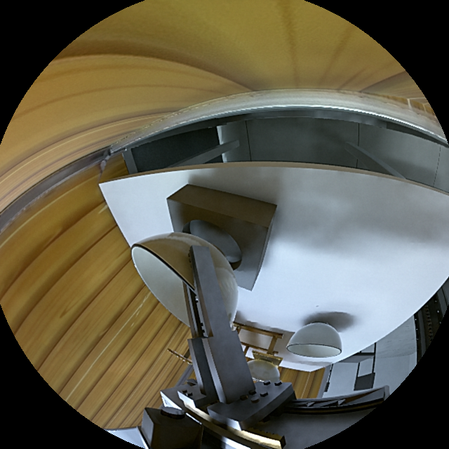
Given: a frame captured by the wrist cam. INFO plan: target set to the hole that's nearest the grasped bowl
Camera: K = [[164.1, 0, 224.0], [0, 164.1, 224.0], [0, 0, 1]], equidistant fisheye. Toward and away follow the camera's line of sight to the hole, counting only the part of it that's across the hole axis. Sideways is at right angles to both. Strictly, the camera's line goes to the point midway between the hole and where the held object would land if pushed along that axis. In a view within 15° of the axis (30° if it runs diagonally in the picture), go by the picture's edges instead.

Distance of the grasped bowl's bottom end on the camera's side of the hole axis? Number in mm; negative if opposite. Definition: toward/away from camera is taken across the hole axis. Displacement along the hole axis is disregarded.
5.9
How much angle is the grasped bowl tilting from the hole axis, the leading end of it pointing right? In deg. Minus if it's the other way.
8
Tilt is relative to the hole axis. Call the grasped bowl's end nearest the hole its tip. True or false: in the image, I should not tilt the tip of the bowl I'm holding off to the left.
False
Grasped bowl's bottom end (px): (212,257)
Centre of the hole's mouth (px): (209,248)
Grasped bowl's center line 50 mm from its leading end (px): (181,288)
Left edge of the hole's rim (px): (182,228)
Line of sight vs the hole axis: 55 degrees
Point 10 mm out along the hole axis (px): (205,254)
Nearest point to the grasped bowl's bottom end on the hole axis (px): (204,255)
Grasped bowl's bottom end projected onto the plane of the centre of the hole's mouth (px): (217,250)
